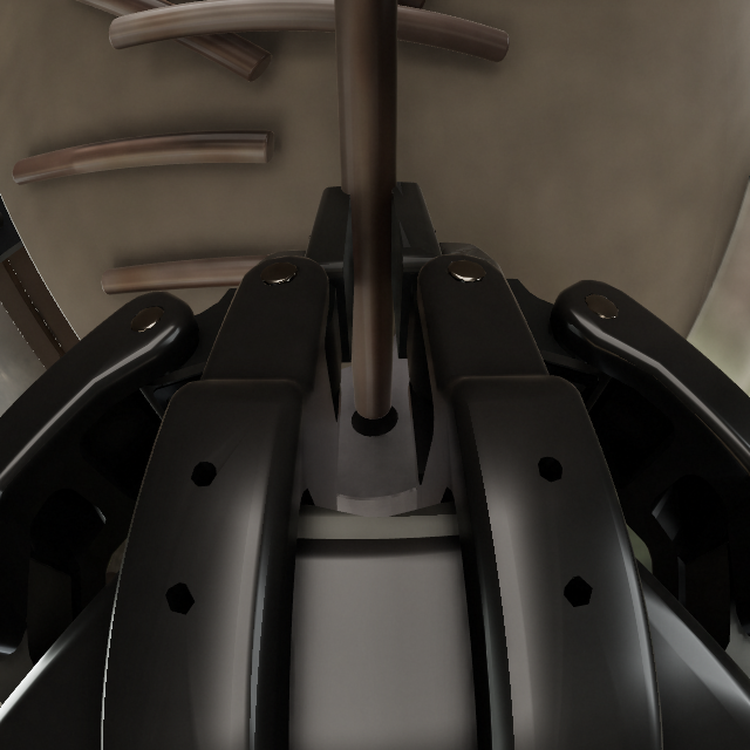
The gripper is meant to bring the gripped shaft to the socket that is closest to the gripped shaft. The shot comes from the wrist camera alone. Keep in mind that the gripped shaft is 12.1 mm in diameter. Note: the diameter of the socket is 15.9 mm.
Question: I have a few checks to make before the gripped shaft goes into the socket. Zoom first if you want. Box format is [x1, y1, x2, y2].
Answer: [300, 280, 470, 450]
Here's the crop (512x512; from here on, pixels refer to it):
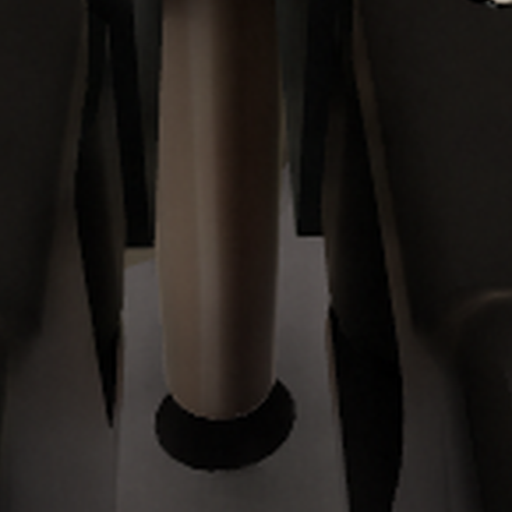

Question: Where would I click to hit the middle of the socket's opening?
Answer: [224, 416]

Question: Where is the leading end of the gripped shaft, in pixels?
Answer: [220, 380]

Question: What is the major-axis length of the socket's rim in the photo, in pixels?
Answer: 141 px

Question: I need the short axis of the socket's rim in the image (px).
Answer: 103 px

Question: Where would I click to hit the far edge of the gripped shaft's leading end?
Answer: [212, 341]

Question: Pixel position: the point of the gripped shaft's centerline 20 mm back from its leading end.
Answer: [217, 245]

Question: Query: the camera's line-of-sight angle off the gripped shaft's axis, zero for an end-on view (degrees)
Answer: 42°

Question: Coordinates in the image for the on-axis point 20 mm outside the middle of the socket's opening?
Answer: [198, 283]

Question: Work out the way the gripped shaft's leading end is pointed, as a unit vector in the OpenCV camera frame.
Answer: [0.01, 0.72, 0.69]

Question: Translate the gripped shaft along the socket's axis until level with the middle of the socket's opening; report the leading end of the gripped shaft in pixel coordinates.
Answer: [225, 406]

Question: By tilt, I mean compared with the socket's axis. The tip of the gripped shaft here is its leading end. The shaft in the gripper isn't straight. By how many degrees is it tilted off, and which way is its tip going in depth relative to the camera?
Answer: 4°, tip away from the camera

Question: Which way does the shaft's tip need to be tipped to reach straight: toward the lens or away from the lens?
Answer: Toward the lens, by 4°.

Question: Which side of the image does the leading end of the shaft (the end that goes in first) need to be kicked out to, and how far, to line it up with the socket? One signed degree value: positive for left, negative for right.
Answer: -7°

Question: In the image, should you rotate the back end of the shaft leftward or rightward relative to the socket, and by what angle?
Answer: Leftward, 7°

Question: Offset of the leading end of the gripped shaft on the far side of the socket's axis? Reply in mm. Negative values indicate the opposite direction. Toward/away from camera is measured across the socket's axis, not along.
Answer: 1.6

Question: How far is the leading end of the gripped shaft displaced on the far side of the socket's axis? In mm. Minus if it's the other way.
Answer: 1.6
